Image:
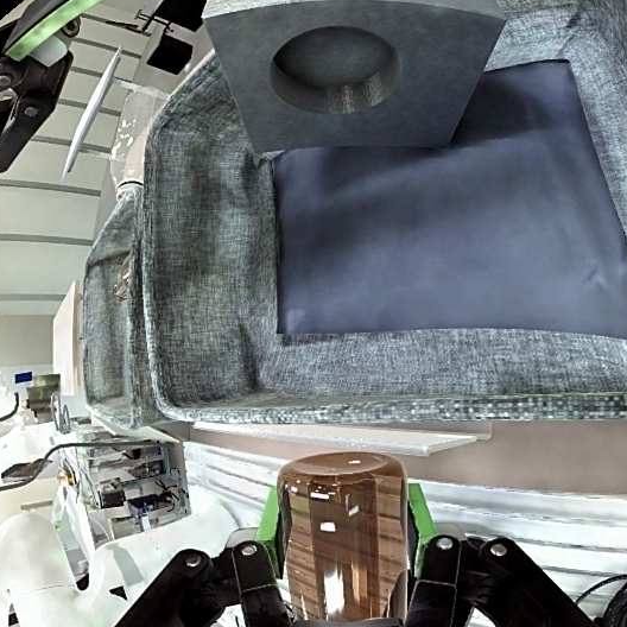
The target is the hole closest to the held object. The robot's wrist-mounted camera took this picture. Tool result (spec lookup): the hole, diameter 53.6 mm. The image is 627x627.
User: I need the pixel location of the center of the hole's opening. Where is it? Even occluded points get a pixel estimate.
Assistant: [335, 74]
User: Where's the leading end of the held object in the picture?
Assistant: [340, 461]
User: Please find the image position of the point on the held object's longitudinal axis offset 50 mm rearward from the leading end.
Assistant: [347, 571]
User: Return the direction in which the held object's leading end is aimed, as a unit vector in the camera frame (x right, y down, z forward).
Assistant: [-0.07, -1.00, -0.04]
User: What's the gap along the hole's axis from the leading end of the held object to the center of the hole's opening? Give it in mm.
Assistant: 156.7 mm
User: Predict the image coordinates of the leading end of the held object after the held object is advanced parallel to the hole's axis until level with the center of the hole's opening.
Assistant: [320, 119]
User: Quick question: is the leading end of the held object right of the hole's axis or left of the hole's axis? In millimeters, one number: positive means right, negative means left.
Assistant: -8.0
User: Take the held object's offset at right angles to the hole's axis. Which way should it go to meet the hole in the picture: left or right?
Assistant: Right
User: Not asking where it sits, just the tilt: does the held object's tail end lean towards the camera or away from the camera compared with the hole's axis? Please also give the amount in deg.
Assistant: Towards, 1°
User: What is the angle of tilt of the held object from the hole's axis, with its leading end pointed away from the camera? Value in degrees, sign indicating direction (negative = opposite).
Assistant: 1
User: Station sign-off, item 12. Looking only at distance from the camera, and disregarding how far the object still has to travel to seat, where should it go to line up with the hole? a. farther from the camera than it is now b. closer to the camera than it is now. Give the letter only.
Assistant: b
